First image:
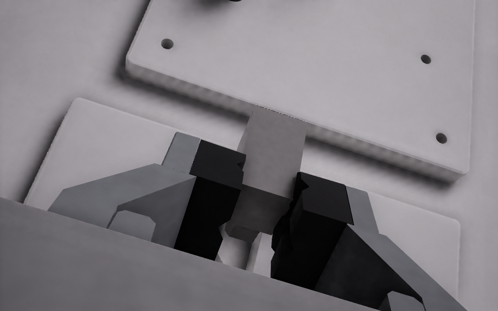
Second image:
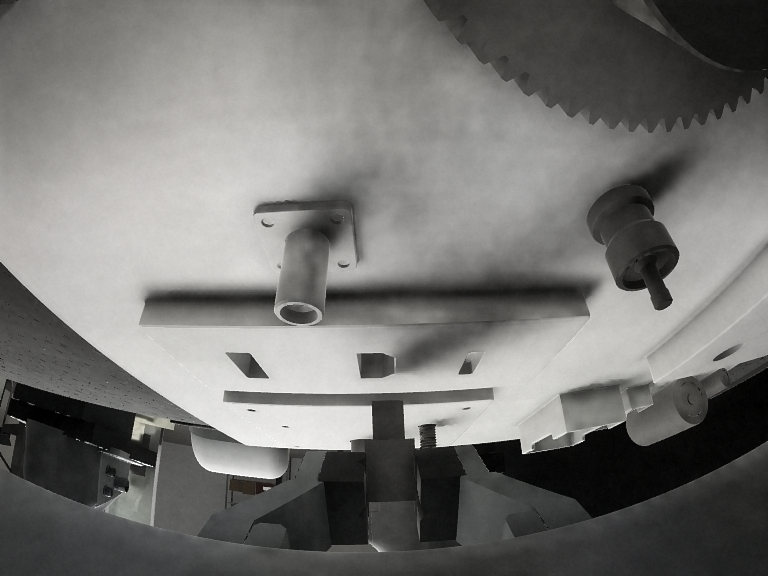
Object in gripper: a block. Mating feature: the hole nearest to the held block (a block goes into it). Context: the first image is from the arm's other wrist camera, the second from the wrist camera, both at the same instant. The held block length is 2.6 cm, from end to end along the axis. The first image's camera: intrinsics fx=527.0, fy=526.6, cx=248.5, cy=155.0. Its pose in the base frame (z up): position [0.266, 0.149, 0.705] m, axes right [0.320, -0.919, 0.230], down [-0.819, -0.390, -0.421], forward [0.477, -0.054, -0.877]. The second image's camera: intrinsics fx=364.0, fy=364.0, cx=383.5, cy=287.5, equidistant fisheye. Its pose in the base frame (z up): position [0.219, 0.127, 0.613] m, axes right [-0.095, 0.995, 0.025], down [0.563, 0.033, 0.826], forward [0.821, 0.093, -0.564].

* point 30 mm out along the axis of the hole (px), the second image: (378, 475)
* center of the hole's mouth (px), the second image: (376, 367)
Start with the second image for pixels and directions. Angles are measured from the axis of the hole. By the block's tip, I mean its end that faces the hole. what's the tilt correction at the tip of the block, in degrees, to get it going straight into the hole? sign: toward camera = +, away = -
-10°
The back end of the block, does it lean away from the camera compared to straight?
Yes
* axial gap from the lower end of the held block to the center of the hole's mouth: 9.9 mm
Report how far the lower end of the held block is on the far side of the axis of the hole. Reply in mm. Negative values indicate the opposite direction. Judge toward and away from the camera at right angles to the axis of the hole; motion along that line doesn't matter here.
3.4
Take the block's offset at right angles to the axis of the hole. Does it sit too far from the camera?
Yes.
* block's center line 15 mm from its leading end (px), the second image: (389, 457)
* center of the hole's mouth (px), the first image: (241, 236)
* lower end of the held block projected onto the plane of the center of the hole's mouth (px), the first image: (235, 222)
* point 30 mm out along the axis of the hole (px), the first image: (272, 196)
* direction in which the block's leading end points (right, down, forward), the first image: [-0.26, 0.56, 0.79]
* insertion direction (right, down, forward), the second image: [-0.03, -0.83, 0.56]
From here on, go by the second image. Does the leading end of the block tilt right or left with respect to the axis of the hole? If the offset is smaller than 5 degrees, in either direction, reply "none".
none
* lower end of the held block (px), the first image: (243, 209)
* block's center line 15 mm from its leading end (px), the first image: (259, 177)
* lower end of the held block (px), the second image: (387, 404)
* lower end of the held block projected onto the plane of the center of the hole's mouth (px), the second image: (386, 371)
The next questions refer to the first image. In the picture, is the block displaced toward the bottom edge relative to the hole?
No
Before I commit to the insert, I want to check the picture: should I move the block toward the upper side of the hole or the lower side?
Move it toward the lower side in the picture.
